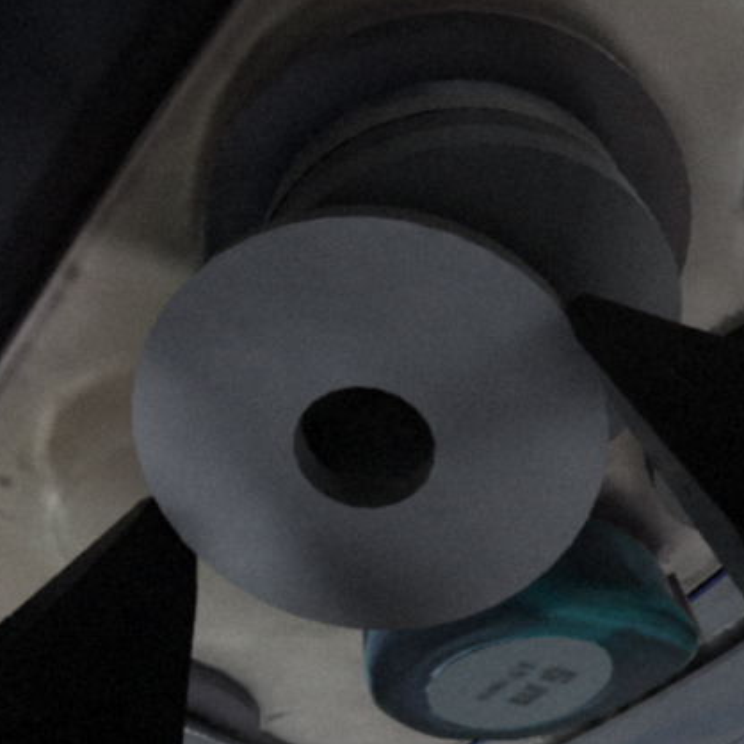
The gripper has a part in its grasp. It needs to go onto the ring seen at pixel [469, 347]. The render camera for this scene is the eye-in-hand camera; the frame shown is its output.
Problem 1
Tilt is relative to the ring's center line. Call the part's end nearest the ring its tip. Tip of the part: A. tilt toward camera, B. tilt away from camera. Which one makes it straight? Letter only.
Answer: A
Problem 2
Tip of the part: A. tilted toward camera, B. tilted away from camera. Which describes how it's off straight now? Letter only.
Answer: B
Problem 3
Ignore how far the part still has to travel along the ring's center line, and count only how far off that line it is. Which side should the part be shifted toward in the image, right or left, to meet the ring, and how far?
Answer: Right, 17.9 mm
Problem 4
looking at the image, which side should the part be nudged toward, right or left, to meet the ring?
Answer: right
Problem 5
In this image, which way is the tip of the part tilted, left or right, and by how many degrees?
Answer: Right, 6 degrees
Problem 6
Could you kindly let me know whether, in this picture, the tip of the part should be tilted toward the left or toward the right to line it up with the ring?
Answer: The tip should be tilted toward the left.
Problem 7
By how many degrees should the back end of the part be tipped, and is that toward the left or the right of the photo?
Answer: 6°, toward the right.
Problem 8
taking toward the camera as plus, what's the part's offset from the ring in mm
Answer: -5.9 mm
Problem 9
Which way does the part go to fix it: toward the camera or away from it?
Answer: Toward the camera, 5.9 mm.
